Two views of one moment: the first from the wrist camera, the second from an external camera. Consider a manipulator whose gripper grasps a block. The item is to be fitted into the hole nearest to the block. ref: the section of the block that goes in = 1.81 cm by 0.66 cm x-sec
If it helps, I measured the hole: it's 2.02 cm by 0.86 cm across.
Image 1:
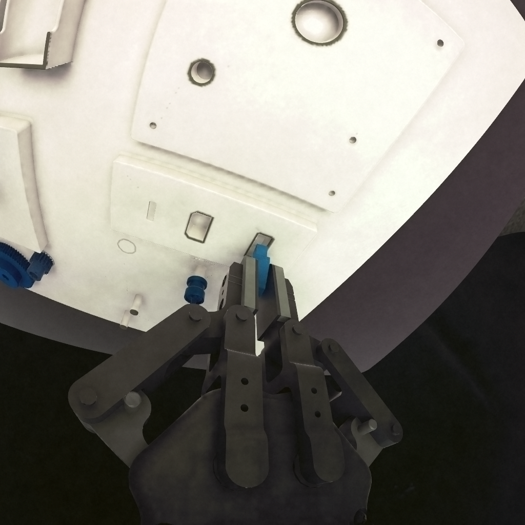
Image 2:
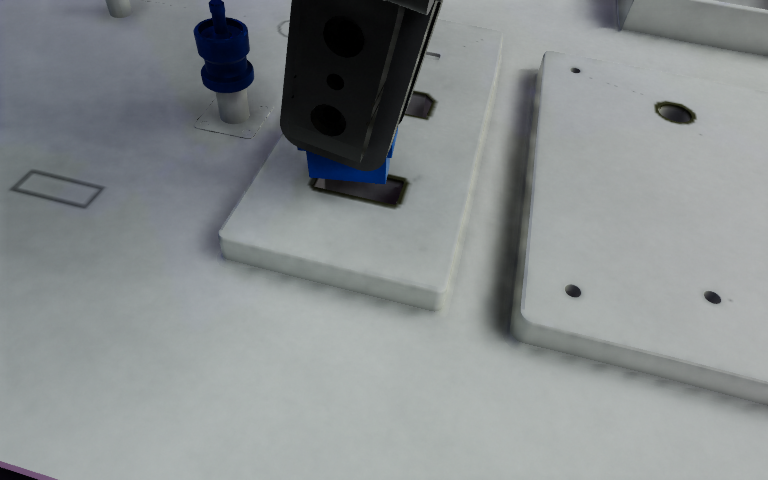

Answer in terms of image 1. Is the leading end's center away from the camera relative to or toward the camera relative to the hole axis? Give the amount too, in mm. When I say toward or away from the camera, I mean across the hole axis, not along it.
away, 2.2 mm
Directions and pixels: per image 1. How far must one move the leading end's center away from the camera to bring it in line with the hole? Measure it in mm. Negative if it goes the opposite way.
-2.2
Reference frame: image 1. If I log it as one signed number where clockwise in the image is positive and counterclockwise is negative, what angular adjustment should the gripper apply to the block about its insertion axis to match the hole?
7°
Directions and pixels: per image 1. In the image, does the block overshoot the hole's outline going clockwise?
No.
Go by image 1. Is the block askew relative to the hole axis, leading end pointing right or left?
right
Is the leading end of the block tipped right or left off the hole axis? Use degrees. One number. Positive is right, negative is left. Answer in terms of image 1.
3
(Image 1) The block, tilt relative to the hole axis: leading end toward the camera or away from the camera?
toward
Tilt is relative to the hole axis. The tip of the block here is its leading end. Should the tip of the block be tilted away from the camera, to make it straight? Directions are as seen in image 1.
Yes
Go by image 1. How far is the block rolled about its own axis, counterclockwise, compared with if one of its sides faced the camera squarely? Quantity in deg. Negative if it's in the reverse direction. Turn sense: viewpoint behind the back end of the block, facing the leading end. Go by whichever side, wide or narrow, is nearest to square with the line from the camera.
-12
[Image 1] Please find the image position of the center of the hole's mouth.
(258, 247)
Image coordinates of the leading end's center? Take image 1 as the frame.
(258, 254)
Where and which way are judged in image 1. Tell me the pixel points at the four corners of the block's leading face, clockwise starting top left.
(256, 243), (267, 246), (259, 264), (248, 262)
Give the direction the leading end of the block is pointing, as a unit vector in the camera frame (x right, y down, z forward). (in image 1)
[0.07, -0.77, 0.63]
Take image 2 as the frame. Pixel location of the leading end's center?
(349, 172)
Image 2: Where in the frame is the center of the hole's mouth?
(358, 183)
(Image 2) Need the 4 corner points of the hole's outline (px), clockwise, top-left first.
(323, 163), (404, 180), (396, 204), (312, 185)
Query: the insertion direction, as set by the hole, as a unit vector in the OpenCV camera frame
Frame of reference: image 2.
[-0.07, 0.66, 0.75]
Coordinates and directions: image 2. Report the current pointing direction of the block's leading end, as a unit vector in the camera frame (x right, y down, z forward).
[-0.02, 0.69, 0.72]
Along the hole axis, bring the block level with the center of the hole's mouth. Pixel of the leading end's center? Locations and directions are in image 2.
(349, 183)
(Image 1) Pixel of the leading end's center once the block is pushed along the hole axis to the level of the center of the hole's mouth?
(258, 250)
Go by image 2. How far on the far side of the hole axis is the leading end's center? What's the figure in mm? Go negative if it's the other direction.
-0.2
